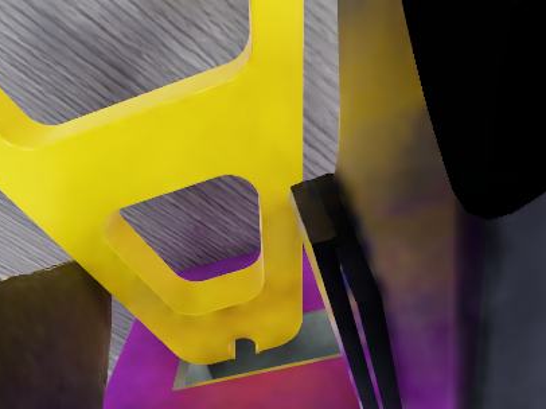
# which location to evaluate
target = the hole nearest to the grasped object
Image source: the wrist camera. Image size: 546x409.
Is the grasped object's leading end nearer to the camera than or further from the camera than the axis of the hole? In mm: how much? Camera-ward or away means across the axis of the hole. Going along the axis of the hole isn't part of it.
Further, 6.5 mm
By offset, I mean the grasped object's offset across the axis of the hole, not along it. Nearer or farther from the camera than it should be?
farther
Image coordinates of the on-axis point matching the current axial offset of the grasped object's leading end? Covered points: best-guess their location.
(280, 339)
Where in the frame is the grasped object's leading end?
(245, 338)
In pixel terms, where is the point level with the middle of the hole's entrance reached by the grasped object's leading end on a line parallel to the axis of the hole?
(246, 340)
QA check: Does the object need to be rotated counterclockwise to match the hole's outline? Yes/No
No
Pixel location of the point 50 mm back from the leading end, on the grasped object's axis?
(176, 187)
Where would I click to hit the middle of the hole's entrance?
(281, 341)
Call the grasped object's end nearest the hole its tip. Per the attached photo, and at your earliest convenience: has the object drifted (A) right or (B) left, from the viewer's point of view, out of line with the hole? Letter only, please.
B
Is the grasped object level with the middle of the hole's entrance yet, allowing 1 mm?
Yes
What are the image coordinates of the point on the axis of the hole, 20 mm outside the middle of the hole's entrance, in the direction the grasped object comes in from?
(260, 283)
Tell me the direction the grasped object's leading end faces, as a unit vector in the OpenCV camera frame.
[0.32, 0.79, 0.53]
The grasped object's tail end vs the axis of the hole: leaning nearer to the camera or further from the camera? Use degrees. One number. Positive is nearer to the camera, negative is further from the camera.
4
